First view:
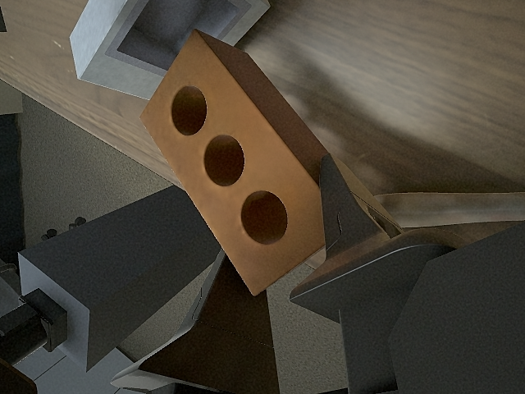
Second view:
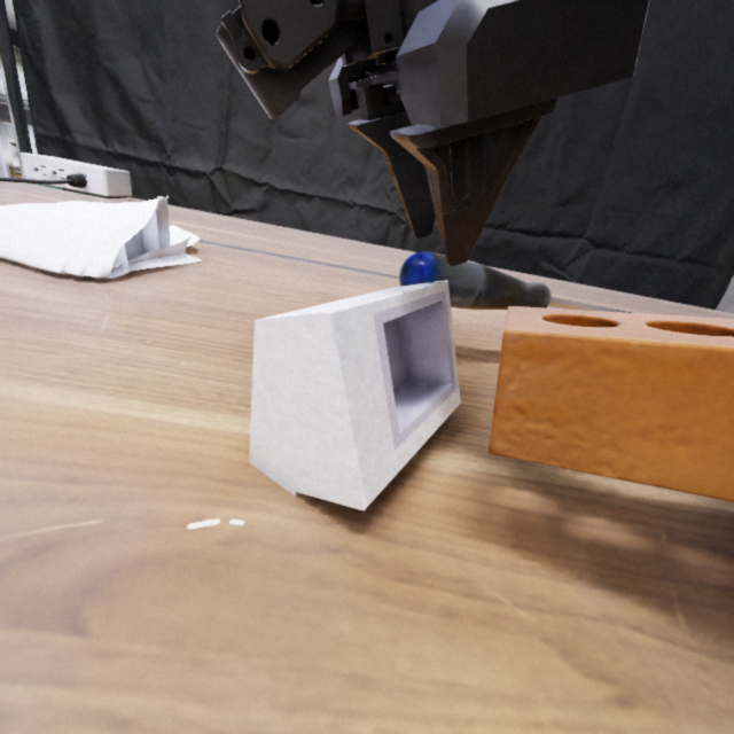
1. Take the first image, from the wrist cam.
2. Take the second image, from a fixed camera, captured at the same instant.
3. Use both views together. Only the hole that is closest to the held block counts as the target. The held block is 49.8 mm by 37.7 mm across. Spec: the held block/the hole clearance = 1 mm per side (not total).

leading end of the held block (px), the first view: (194, 84)
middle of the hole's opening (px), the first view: (178, 29)
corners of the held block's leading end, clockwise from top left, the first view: (193, 26), (247, 52), (194, 124), (137, 117)
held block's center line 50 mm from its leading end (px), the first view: (251, 162)
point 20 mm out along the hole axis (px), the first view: (189, 60)
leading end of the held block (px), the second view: (499, 370)
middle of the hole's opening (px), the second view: (423, 359)
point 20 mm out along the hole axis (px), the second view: (473, 359)
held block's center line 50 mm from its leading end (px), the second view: (679, 391)
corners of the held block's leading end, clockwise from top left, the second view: (508, 305), (496, 395), (487, 454), (503, 329)
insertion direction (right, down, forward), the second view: [-0.83, 0.00, 0.56]
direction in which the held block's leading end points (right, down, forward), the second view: [-0.93, -0.12, 0.35]
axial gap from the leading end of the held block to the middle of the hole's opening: 30 mm
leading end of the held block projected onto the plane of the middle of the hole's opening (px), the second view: (419, 369)
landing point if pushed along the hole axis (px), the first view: (178, 38)

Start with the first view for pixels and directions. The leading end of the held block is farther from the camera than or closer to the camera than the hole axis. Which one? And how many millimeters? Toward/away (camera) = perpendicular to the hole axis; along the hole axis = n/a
farther, 5 mm

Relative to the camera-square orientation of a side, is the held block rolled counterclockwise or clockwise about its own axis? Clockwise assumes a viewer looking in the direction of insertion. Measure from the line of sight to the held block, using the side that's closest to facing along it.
counterclockwise

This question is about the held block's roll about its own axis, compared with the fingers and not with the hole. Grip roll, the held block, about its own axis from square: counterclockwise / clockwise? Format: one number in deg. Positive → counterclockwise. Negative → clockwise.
-5

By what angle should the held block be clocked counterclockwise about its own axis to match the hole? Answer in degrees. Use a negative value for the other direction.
1

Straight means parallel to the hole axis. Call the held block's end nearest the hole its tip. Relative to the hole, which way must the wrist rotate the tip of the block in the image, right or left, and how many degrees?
Right, 15 degrees

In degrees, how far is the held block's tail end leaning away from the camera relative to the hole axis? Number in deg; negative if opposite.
1
